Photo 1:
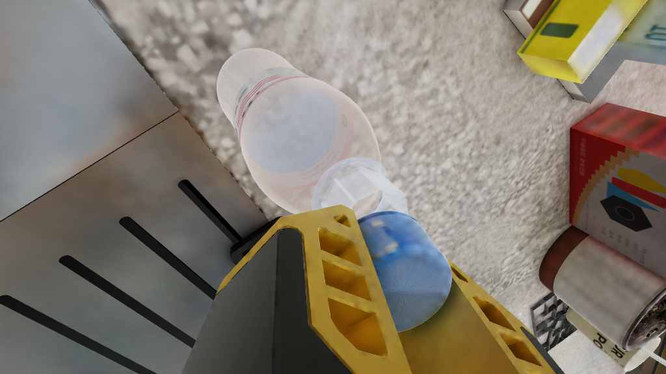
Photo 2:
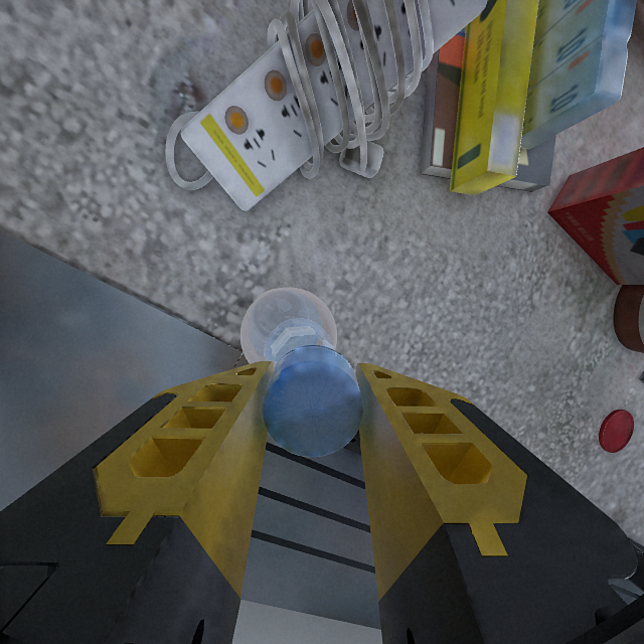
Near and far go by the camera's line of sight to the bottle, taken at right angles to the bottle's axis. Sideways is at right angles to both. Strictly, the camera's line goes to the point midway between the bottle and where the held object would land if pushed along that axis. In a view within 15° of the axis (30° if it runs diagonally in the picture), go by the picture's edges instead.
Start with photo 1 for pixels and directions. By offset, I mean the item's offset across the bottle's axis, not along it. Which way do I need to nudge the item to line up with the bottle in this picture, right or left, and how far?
Right, 5.6 mm
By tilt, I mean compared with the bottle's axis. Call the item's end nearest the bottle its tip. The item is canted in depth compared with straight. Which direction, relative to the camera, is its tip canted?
Away from the camera
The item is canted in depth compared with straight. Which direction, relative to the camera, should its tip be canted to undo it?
Toward the camera
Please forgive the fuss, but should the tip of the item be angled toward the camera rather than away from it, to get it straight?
Yes
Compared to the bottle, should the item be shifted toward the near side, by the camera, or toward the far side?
Toward the near side, 4.4 mm.
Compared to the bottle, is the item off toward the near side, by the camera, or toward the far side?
Toward the far side, 4.4 mm.
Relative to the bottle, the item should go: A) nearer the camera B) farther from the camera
A
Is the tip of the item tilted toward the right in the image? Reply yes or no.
yes
